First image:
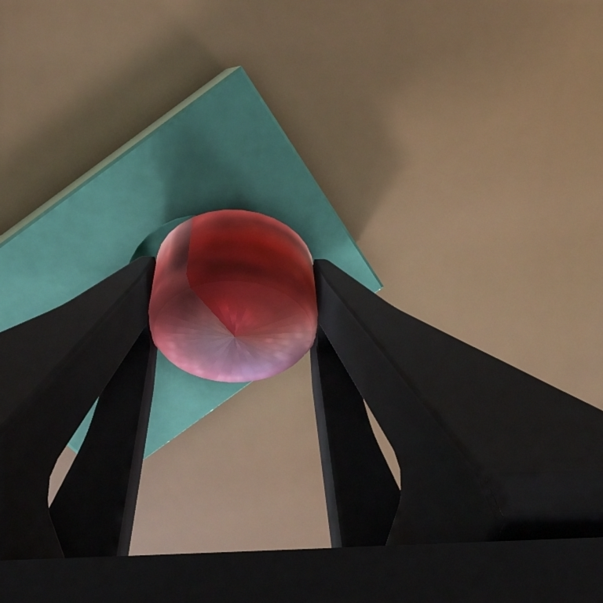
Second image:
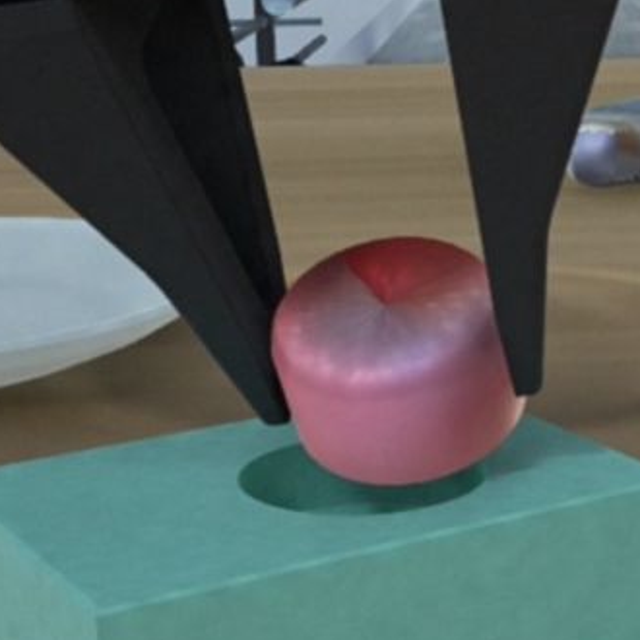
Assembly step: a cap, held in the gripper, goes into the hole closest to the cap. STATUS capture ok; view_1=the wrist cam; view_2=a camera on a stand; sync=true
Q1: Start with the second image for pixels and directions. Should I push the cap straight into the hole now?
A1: No. Tilt the cap's back end 10 degrees to the right and 25 degrees away from the viewer, pivoting on its leading end. Shift the cap 6.8 mm to the left and 5.8 mm toward the viewer. Then slide it straight in.
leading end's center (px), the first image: [236, 272]
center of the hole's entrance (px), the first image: [204, 290]
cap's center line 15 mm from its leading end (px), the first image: [235, 328]
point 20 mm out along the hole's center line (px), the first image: [212, 326]
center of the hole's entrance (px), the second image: [362, 473]
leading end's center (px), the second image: [410, 400]
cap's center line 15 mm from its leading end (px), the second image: [388, 317]
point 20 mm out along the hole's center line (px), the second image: [357, 329]
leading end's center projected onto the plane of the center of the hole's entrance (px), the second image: [412, 457]
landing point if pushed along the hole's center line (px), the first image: [231, 261]
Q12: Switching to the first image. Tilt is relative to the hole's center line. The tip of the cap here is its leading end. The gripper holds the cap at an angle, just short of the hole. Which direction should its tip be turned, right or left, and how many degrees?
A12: Left, 13 degrees
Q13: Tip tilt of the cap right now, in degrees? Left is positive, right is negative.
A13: -13°
